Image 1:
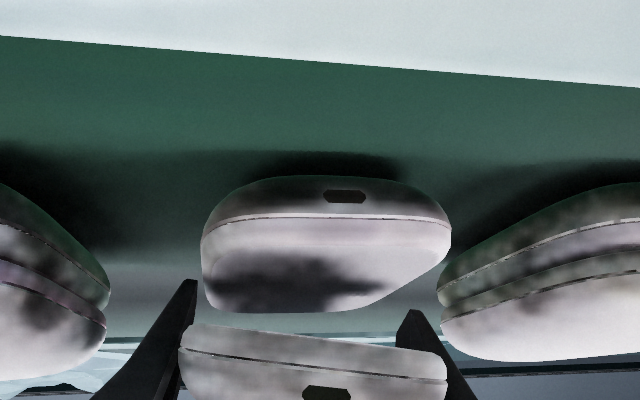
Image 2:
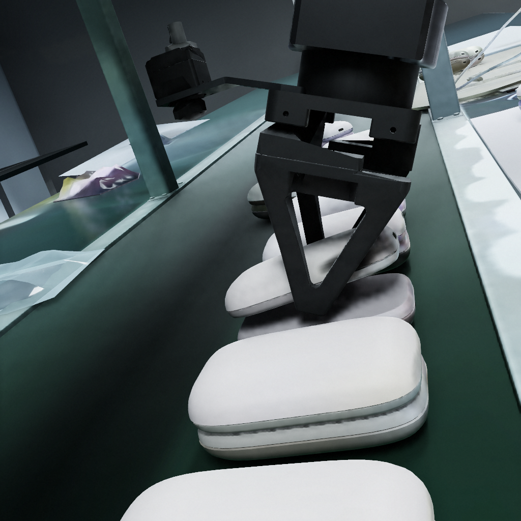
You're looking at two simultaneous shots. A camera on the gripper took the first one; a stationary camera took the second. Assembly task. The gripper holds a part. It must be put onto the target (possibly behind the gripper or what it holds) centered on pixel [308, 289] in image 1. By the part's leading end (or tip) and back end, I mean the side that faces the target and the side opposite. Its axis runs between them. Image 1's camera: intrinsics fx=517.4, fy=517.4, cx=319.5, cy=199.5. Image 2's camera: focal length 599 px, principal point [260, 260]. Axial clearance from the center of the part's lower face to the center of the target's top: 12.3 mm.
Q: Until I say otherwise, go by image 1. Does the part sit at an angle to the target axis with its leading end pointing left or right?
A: right
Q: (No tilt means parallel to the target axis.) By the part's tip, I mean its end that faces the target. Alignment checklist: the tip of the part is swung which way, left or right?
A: right
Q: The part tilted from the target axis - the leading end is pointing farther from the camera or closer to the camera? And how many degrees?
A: 6° closer
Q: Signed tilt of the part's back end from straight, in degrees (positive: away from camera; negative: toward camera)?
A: +6°
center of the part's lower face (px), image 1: [299, 335]
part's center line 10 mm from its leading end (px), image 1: [294, 374]
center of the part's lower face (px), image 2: [315, 282]
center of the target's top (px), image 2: [322, 304]
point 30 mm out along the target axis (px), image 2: [306, 253]
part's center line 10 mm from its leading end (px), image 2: [308, 265]
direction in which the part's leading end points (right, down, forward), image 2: [0.39, 0.91, 0.13]
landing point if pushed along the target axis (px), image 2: [322, 302]
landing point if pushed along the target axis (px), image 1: [298, 289]
